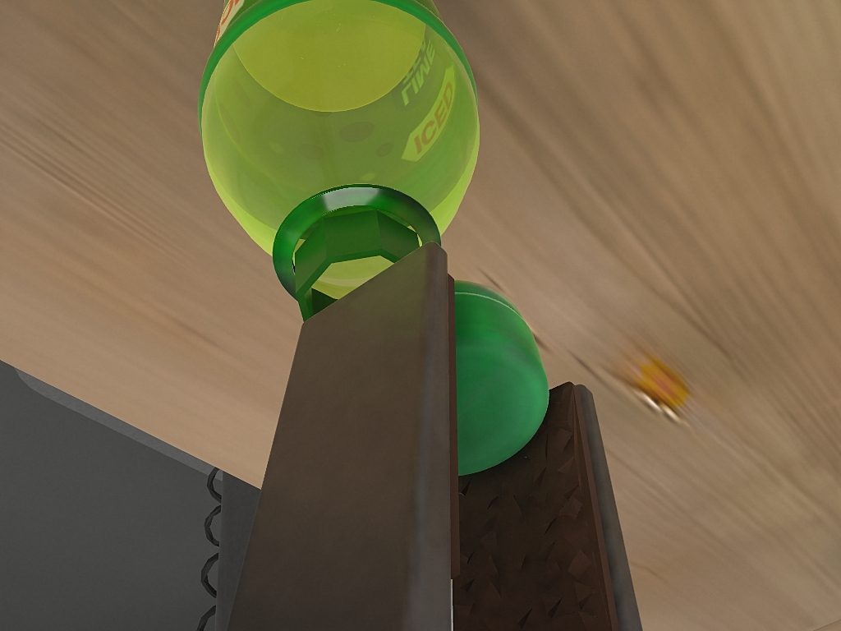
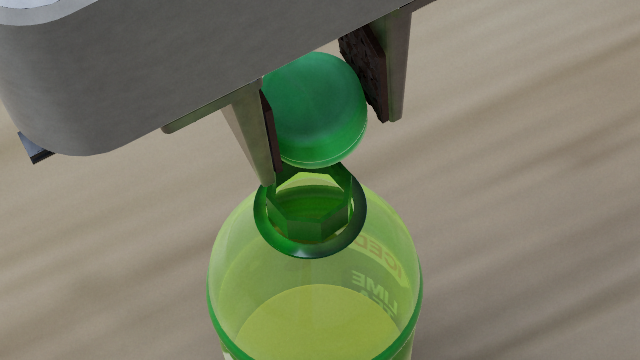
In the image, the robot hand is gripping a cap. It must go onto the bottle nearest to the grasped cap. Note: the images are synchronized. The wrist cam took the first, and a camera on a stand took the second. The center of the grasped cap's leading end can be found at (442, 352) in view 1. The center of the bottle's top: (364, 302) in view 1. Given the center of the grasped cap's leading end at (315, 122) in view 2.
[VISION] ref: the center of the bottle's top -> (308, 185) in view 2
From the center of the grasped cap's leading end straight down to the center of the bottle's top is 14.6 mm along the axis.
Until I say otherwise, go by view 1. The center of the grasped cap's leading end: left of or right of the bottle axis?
right
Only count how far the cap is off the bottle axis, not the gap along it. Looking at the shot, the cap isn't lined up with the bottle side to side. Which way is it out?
Right
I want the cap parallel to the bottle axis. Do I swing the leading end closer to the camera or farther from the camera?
closer
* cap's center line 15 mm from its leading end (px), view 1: (457, 414)
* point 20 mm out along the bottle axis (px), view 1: (375, 385)
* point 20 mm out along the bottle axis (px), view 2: (306, 150)
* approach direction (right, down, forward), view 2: [0.02, 0.48, 0.88]
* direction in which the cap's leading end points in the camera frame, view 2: [0.14, 0.48, 0.86]
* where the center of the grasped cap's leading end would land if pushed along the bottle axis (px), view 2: (316, 148)
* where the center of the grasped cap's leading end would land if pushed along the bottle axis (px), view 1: (430, 295)
